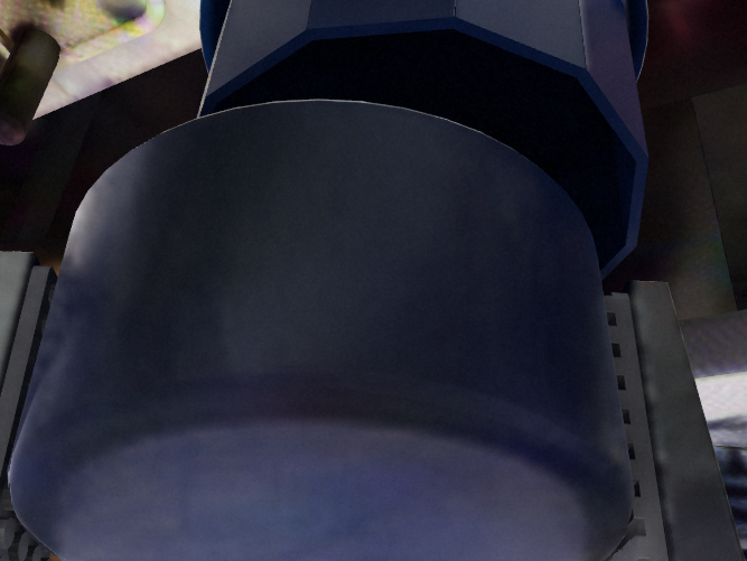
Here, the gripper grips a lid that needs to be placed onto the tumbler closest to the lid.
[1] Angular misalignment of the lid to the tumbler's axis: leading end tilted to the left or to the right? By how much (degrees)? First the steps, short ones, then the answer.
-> Leading end at (335, 291)
30 mm back along its center line: (324, 511)
If it were straight, that would be at (309, 505)
The difference has a component of 15.3 px to the right
At about 9.09 px/mm, that's 15.3 / 9.09 = 1.7 mm
Its rear end leans asin(1.7 / 30) = 3° that way, so its leading end points to the left
=> Left, 3 degrees

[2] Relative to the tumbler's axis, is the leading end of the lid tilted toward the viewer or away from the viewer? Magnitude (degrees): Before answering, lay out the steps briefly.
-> Leading end at (335, 291)
30 mm back along its center line: (324, 511)
If it were straight, that would be at (309, 505)
The difference has a component of 5.0 px away from the viewer
At about 3.81 px/mm, that's 5.0 / 3.81 = 1.3 mm
Its rear end leans asin(1.3 / 30) = 2° that way, so its leading end points toward the viewer
=> Toward, 2 degrees

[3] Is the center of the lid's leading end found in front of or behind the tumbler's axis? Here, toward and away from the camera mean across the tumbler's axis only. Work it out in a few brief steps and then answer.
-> Leading end at (335, 291), tumbler at (410, 215)
Gap along the axis ≈ 8.2 mm
Pushed straight on, it lands at (340, 243)
Its miss has a component of 33.6 px away from the viewer
Scale that way ≈ 5.12 px/mm
Offset = 33.6 / 5.12 = 6.6 mm
=> Behind
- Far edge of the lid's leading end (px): (330, 411)
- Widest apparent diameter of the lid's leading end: 527 px
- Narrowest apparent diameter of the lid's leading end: 315 px
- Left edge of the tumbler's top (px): (180, 194)
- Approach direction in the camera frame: [0.07, -0.80, 0.59]
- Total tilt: 4 degrees
